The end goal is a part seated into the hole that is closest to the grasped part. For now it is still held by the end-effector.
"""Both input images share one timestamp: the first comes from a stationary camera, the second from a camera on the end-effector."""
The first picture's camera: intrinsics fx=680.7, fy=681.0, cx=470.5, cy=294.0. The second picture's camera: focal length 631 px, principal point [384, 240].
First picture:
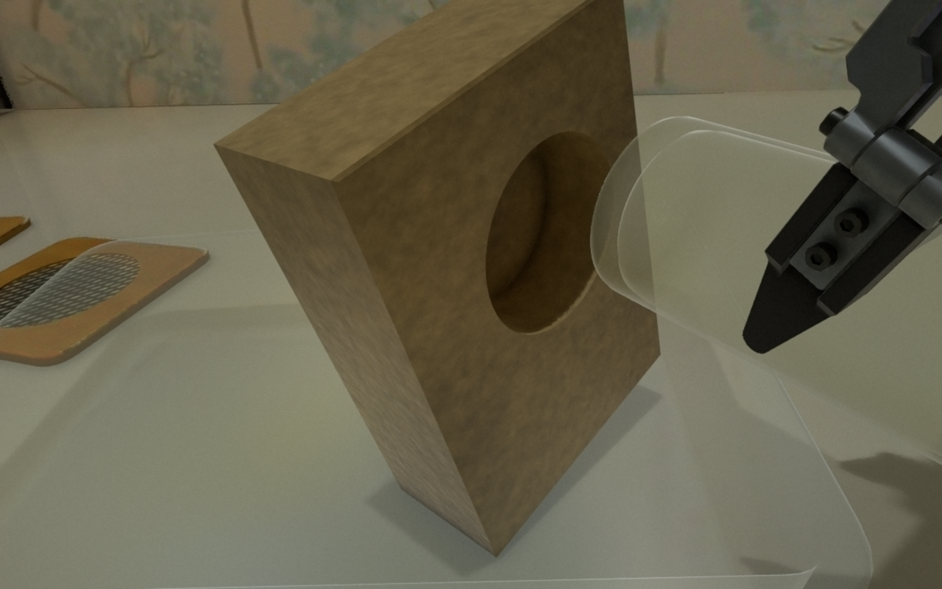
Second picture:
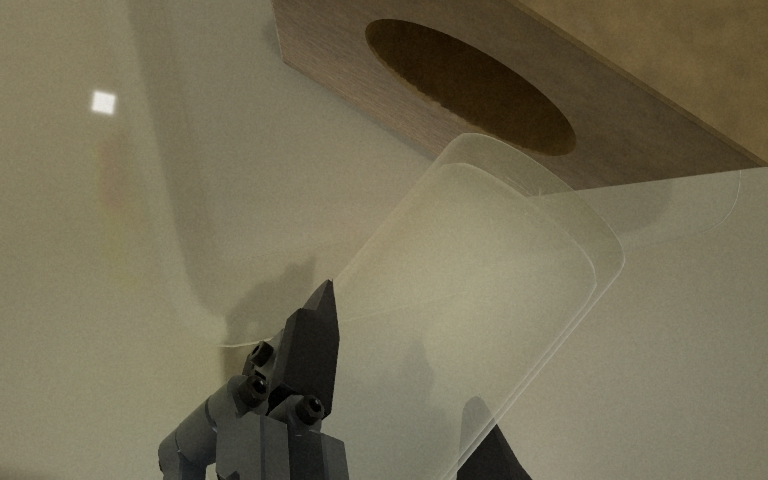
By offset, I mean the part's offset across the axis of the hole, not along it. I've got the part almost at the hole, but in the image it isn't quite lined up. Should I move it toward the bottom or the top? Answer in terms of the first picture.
bottom
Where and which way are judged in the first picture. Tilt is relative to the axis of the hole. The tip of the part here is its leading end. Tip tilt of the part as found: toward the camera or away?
As found, the tip is tilted 6.5° away from the camera.
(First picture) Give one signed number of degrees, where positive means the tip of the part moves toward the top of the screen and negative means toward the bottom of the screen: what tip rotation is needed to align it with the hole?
-7.4
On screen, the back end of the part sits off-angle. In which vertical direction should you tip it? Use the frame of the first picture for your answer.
Up
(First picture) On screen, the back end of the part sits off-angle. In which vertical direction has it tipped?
Down
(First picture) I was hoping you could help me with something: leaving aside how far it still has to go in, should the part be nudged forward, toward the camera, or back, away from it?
forward
